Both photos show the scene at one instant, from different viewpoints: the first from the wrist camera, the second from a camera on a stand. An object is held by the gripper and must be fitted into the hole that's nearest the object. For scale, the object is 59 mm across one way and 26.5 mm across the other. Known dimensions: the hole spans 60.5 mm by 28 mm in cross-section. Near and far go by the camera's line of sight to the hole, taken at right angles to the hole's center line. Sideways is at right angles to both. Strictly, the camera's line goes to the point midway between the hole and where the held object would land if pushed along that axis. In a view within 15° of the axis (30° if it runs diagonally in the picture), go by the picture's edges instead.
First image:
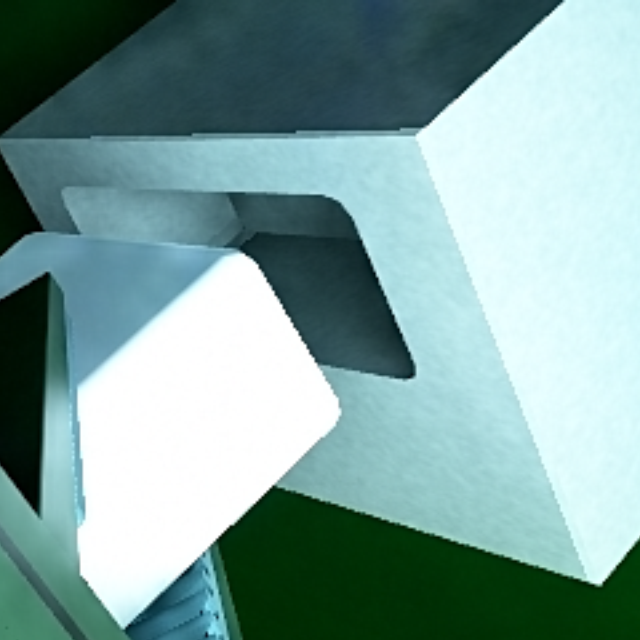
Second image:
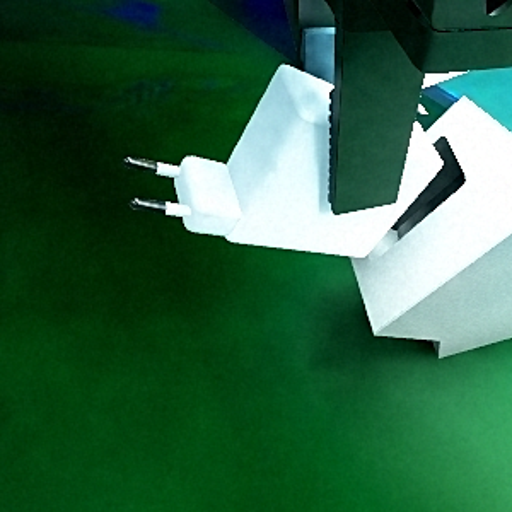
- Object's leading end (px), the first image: (175, 306)
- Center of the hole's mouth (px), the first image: (219, 274)
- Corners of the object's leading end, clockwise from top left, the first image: (36, 225), (254, 243), (353, 409), (120, 351)
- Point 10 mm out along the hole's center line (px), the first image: (171, 317)
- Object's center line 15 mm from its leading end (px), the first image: (97, 377)
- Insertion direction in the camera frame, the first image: [0.71, -0.62, 0.35]
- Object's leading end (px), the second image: (392, 193)
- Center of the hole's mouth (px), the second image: (406, 200)
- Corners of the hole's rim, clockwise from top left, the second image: (355, 217), (444, 132), (468, 181), (370, 264)
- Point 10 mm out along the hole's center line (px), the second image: (390, 194)
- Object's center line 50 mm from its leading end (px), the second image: (286, 165)
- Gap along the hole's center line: 8.6 mm
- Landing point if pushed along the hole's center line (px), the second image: (405, 199)
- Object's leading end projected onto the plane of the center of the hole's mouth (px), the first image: (217, 269)
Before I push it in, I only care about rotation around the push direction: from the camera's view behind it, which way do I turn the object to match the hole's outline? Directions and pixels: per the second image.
Clockwise
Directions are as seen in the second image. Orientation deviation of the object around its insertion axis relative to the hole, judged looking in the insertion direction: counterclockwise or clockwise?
counterclockwise
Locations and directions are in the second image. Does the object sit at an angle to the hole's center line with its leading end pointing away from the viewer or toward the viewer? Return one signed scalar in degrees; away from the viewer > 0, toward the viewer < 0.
-1
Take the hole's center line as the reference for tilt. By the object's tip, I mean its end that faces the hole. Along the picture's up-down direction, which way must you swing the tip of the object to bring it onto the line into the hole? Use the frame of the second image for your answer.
Downward
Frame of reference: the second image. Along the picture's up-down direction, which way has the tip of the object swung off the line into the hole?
Upward
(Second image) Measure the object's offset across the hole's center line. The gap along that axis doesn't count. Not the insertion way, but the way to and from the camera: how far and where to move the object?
0.6 mm closer to the camera
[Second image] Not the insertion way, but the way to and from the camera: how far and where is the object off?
0.6 mm too far from the camera
